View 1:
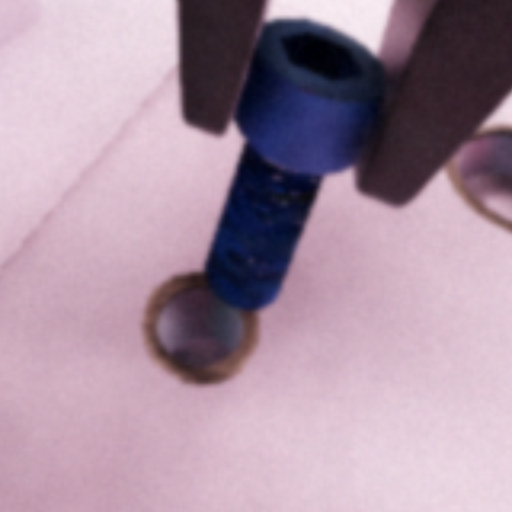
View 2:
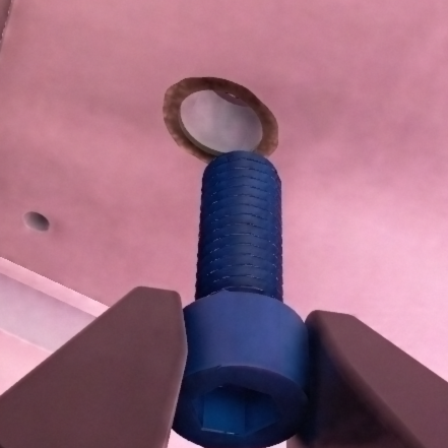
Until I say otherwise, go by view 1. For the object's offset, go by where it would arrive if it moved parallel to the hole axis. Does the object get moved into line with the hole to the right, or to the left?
left
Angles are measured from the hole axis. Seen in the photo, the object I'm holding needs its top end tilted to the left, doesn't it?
Yes
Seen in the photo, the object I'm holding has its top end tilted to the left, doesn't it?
No
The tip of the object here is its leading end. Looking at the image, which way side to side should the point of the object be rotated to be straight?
Right
